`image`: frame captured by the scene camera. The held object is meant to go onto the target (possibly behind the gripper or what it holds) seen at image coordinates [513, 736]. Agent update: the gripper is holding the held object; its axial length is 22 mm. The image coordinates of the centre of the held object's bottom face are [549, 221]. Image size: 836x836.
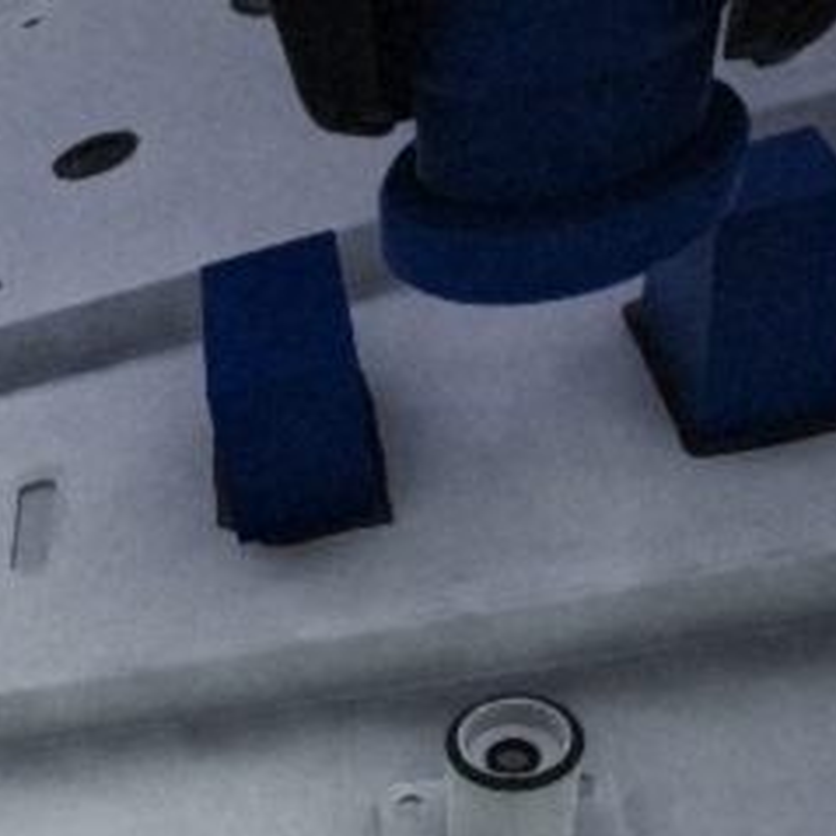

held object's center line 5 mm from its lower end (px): [555, 105]
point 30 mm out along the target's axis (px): [535, 328]
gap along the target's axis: 32.8 mm
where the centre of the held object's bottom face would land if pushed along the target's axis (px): [521, 691]
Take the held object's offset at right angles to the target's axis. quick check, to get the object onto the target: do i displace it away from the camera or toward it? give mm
toward the camera, 4.0 mm
